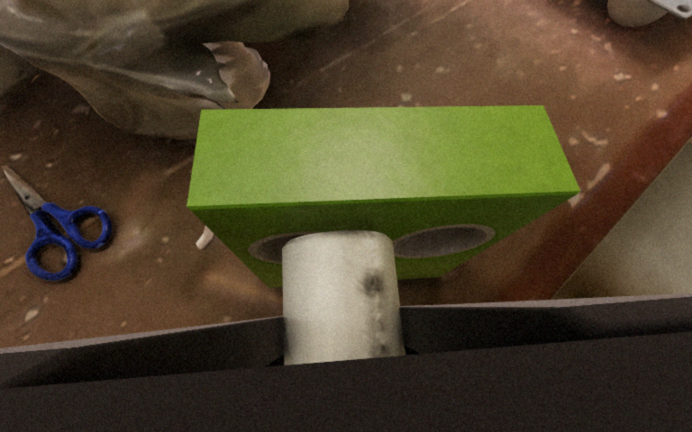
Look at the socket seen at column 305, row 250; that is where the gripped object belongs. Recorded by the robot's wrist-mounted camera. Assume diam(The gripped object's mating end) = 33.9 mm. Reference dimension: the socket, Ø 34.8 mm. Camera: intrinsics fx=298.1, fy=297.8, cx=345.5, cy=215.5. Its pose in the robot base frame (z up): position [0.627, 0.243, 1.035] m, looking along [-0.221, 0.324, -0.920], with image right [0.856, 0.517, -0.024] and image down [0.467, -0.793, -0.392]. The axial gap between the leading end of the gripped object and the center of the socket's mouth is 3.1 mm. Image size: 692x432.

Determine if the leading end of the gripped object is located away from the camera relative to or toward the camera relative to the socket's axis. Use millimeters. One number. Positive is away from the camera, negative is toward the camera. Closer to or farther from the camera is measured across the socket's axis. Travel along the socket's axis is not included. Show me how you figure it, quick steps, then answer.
Leading end at x=337, y=241, socket at x=305, y=250
Gap along the axis ≈ 3.1 mm
Pushed straight in, it lands at x=336, y=232
Its miss has a component of 16.8 px toward the camera
Scale that way ≈ 0.92 px/mm
Offset = 16.8 / 0.92 = 18.3 mm
Final answer: -18.3

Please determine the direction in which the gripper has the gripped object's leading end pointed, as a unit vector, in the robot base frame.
[-0.57, 0.81, 0.13]

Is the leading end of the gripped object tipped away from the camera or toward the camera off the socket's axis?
toward

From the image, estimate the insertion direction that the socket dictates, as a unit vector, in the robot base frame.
[-0.58, 0.82, 0.00]

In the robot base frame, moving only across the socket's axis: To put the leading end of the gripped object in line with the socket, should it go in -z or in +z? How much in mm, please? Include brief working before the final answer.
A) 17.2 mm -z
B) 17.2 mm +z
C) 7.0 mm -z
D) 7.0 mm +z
Move right ≈ -10.9 mm, along [0.81, 0.58, -0.09]
Move away from the camera ≈ 18.2 mm, along [-0.07, -0.05, -1.00]
z: -10.9 × -0.09 + 18.2 × -1.0 = -17.2 mm
Final answer: A
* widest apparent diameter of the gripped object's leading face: 109 px
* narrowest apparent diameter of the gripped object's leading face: 20 px
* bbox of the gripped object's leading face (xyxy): [282, 229, 391, 250]
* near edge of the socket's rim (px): x=302, y=234
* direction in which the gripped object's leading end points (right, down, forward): [-0.07, -0.96, 0.26]
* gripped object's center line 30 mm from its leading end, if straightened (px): x=344, y=345
